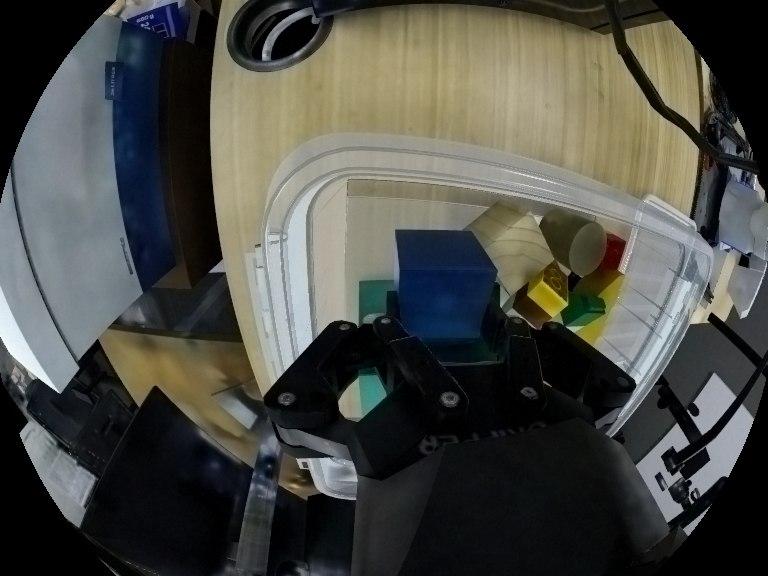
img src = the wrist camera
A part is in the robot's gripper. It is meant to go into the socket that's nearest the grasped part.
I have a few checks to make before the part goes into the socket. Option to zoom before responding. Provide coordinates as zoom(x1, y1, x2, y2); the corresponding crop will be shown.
zoom(400, 230, 560, 390)
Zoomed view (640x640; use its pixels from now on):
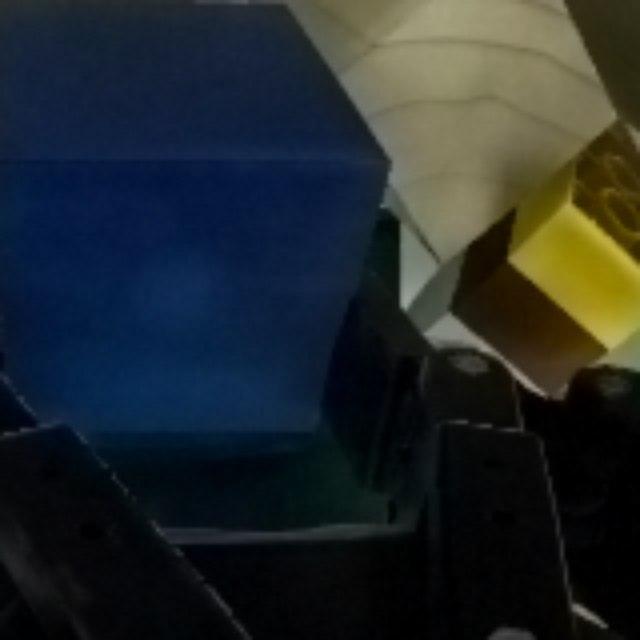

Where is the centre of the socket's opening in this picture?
(128, 369)

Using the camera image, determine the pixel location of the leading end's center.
(132, 340)

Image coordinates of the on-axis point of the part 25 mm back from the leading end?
(148, 221)

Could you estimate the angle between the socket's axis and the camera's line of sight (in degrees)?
56

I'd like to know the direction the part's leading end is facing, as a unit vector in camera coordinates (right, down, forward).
[0.01, 0.81, 0.58]

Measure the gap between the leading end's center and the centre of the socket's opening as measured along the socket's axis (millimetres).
6

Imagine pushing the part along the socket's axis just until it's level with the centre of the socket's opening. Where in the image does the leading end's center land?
(128, 370)

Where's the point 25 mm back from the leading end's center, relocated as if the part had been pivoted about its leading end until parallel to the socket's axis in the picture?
(145, 209)

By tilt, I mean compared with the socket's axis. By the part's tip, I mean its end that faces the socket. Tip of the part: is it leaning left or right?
Left.

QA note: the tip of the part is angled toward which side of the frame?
Left

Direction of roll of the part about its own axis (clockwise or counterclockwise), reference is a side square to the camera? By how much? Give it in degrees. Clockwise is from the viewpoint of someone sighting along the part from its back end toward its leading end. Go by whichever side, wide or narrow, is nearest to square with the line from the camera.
14° counterclockwise

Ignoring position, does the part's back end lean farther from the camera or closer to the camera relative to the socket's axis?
closer
